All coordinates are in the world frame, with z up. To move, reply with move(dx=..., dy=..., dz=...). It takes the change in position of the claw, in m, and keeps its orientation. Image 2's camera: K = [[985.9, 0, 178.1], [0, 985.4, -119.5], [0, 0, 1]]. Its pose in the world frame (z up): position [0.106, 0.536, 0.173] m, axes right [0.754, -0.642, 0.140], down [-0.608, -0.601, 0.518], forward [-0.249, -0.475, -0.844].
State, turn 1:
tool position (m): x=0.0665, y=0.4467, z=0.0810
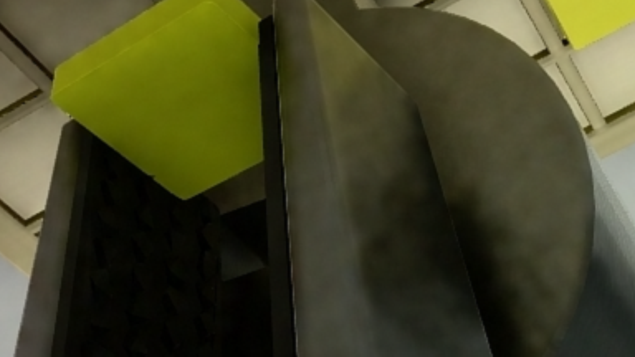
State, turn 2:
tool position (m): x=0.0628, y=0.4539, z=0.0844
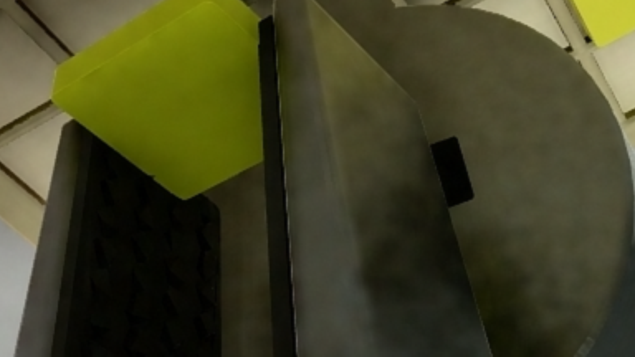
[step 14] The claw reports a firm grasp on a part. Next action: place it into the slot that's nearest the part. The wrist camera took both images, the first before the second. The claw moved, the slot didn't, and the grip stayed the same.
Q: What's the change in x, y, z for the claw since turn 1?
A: x=-0.0037, y=0.0072, z=0.0034
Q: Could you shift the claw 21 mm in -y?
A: move(dx=0.0000, dy=-0.0210, dz=0.0000)
